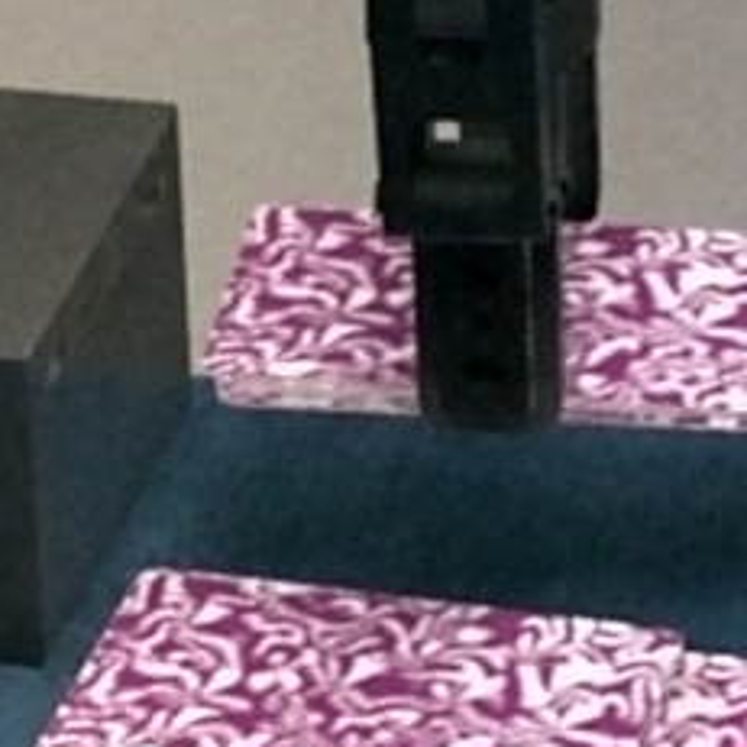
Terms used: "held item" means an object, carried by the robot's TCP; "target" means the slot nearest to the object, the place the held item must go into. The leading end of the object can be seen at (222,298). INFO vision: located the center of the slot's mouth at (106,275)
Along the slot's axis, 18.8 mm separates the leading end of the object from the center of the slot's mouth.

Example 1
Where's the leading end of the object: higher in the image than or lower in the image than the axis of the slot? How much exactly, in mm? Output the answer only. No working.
2.0 mm lower

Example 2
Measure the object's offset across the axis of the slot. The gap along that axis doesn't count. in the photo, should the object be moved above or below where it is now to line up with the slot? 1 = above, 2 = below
1

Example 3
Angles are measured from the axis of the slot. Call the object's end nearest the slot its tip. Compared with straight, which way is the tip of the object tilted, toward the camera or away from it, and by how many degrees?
Toward the camera, 8°

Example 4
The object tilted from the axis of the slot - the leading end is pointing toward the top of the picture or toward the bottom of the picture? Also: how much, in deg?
3° down
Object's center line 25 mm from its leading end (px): (379,307)
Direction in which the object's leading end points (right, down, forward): [-0.98, -0.06, 0.21]
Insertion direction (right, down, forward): [-0.93, -0.11, 0.35]
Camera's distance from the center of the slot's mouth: 116.3 cm
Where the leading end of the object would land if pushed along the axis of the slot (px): (108,287)
